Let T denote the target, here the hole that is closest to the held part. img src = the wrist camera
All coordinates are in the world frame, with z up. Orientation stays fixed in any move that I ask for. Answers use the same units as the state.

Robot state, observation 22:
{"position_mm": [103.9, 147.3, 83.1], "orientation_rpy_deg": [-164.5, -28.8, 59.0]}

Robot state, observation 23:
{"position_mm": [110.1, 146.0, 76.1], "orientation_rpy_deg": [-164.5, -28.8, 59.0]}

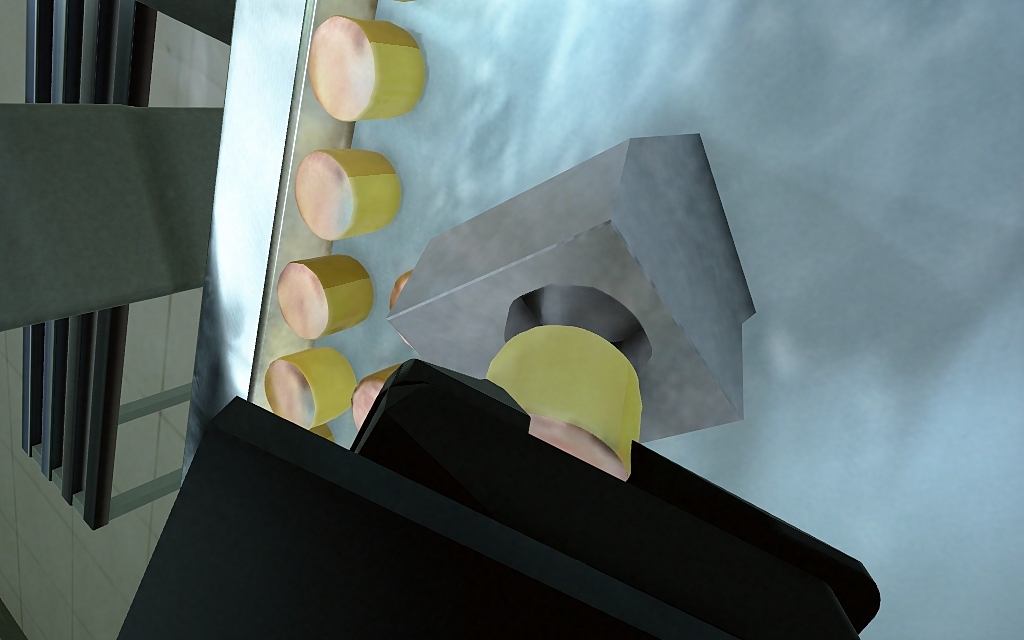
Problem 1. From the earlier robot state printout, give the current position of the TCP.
[110.1, 146.0, 76.1]
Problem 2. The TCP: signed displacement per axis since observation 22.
[6.2, -1.3, -7.0]
